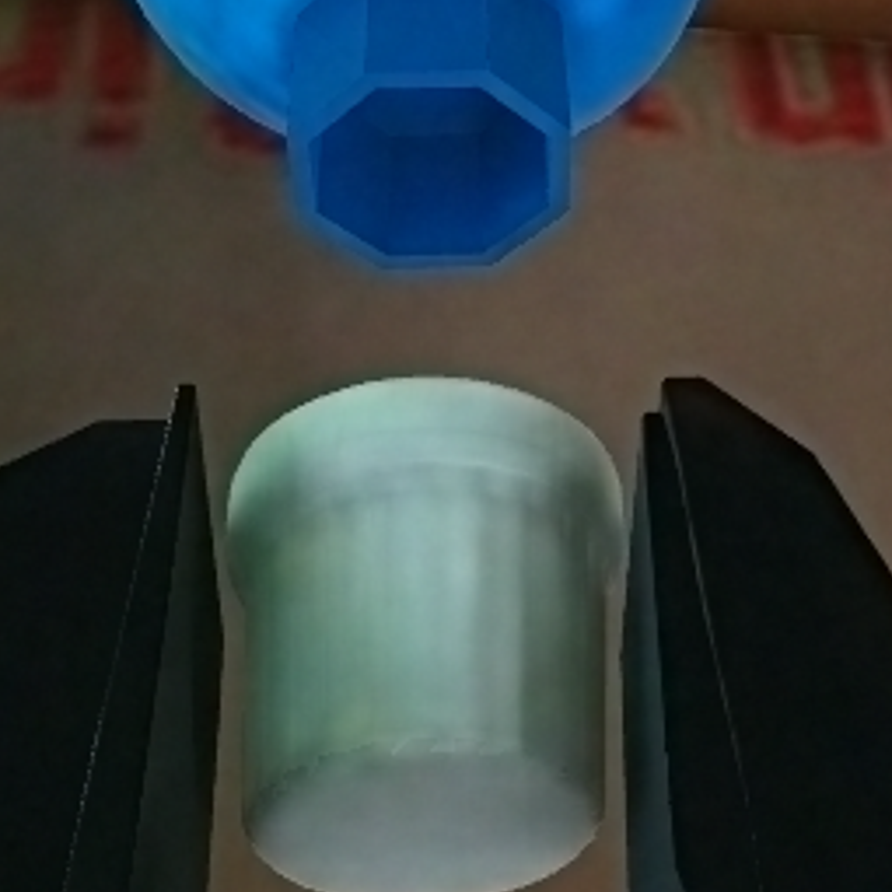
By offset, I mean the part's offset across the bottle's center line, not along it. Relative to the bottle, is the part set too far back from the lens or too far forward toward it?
Too far back from the lens, 12 mm.

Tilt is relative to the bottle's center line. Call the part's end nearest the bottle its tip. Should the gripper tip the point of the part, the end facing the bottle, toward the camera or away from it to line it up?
Toward the camera

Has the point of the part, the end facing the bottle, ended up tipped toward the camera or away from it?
Away from it

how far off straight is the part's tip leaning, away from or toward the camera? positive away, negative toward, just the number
+3°
